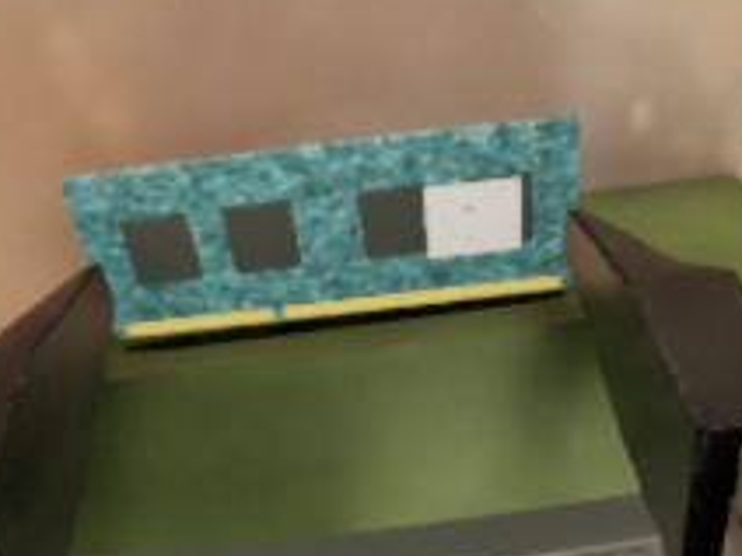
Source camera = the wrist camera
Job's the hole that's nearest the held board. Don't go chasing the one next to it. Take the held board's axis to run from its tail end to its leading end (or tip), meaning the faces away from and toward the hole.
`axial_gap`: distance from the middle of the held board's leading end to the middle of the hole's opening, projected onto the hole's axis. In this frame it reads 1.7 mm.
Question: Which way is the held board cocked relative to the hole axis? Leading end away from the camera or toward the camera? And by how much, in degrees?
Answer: Away, 23 degrees
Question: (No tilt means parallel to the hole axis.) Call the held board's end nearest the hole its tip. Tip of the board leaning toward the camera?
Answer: No
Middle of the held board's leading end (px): (342, 311)
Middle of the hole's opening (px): (349, 320)
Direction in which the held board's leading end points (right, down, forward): [0.12, 0.71, 0.69]
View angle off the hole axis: 67 degrees
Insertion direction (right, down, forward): [0.14, 0.92, 0.36]
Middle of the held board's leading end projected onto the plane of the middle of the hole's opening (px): (344, 322)
